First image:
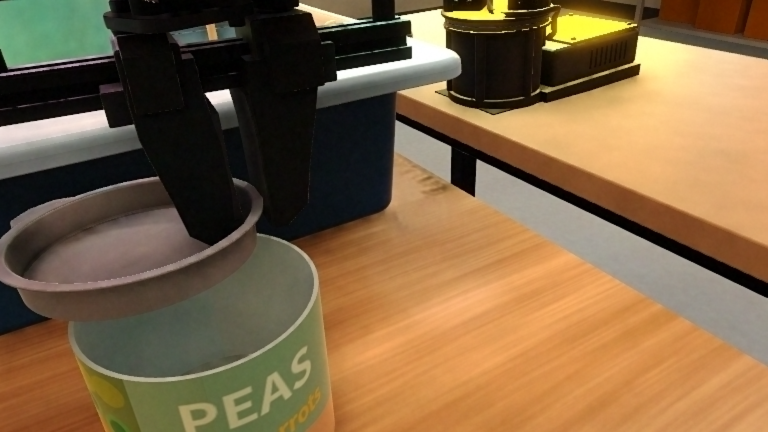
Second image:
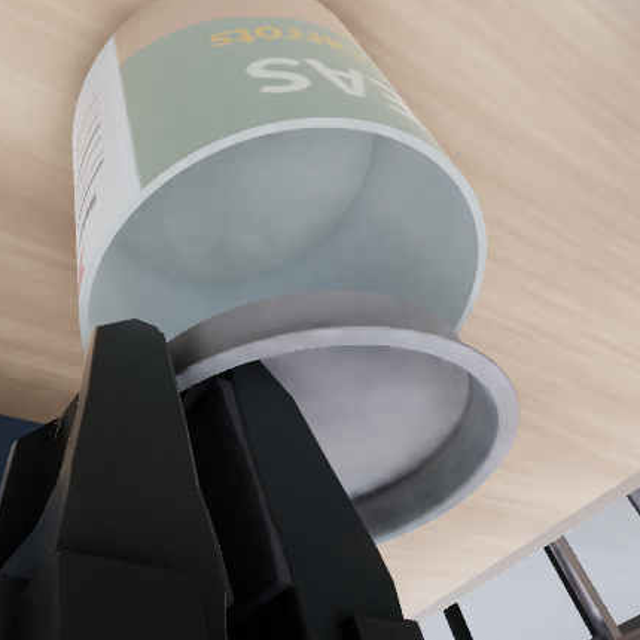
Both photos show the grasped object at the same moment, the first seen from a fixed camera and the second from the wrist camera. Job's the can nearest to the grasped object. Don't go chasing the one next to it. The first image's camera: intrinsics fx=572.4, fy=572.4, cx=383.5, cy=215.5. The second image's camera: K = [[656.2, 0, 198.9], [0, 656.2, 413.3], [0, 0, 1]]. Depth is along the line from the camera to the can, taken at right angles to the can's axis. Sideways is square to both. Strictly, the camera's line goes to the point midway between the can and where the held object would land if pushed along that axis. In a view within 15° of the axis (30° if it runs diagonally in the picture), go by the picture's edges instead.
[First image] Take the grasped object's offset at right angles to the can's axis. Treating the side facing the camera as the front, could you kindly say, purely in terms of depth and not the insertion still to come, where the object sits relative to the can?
Behind it

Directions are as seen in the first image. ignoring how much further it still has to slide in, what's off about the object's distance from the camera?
it's too far

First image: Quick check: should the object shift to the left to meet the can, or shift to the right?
It should shift to the right.

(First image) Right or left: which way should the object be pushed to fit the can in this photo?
It should be pushed to the right.

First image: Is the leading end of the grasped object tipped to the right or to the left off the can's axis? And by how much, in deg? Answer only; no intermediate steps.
0 degrees

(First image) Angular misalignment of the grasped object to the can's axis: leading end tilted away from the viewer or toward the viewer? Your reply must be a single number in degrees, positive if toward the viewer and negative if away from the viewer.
5

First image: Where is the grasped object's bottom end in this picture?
[145, 255]

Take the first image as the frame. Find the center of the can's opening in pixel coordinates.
[198, 293]

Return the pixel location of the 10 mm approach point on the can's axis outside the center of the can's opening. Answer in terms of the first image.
[191, 261]

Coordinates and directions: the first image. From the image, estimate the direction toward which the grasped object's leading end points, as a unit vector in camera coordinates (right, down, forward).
[0.08, 0.90, 0.43]

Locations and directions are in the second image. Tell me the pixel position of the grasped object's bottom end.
[290, 423]

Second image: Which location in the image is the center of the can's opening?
[284, 318]

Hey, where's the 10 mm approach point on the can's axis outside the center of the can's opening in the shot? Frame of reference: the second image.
[299, 363]

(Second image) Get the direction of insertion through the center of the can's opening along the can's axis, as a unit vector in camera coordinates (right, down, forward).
[-0.14, -0.75, 0.65]

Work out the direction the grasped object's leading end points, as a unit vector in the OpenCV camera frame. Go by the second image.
[-0.10, -0.79, 0.60]

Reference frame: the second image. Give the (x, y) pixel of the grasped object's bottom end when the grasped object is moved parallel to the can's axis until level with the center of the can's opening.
[280, 391]

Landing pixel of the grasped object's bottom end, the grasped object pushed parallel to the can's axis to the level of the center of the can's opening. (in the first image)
[152, 278]

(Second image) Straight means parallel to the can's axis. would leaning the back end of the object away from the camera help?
no

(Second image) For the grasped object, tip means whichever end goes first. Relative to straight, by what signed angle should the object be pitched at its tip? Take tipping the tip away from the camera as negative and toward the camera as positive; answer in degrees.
-3°
